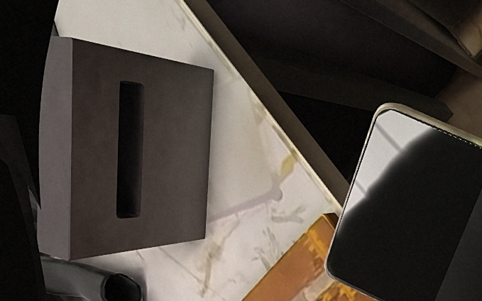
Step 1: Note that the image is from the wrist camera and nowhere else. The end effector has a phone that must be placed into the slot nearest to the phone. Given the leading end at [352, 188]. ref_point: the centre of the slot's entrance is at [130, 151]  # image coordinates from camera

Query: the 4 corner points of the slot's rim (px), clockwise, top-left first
[119, 79], [145, 83], [140, 216], [116, 219]

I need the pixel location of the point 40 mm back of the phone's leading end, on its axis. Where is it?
[443, 230]

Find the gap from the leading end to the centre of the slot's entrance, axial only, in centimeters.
16.52 cm

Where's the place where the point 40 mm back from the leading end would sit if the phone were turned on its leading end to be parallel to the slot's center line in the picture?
[444, 205]

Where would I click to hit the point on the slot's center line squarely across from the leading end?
[382, 197]

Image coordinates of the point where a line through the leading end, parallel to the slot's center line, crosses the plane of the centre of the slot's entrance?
[84, 140]

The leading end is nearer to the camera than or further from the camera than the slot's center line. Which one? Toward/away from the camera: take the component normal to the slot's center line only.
nearer

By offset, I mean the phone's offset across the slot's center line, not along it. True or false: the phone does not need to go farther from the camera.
False

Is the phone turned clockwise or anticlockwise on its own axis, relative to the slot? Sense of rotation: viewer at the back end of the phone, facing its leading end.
anticlockwise

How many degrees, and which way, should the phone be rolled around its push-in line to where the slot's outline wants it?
4° clockwise.

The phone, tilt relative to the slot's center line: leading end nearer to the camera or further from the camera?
nearer

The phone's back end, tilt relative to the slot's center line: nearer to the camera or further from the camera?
further

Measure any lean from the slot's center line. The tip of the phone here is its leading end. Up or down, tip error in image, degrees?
Up 14°

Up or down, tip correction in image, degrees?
Down 14°
